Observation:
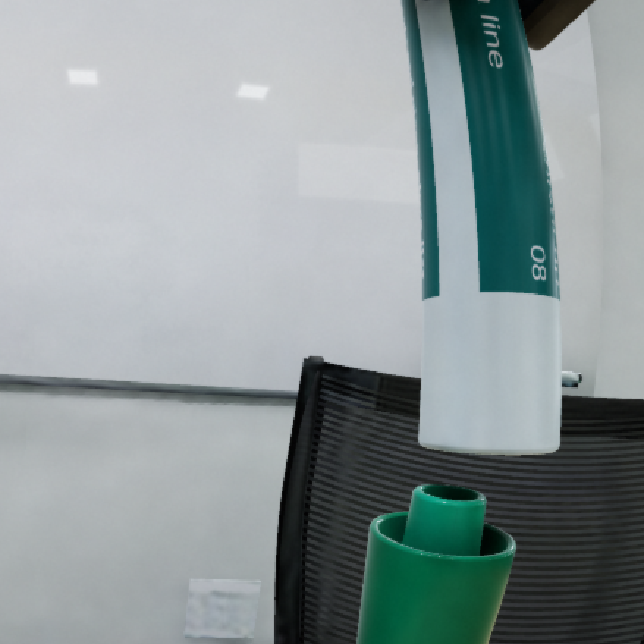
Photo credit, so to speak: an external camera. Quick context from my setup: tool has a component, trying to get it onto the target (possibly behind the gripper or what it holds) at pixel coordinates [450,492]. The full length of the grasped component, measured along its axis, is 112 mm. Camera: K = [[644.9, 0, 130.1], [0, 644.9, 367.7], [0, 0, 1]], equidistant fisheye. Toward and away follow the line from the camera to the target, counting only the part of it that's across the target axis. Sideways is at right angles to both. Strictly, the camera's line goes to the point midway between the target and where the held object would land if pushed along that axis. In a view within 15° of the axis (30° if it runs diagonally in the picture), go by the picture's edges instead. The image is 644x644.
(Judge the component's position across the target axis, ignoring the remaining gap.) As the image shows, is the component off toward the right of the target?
Yes

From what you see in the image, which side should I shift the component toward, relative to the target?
The left

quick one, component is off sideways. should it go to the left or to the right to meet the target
to the left

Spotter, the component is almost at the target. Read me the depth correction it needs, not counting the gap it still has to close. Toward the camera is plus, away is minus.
+3.5 mm

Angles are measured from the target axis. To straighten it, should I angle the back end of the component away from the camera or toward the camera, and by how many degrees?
Toward the camera, 4 degrees

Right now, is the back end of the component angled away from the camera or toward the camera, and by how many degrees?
Away from the camera, 4 degrees

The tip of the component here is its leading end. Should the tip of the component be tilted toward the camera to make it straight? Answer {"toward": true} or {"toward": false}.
{"toward": false}

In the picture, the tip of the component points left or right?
right
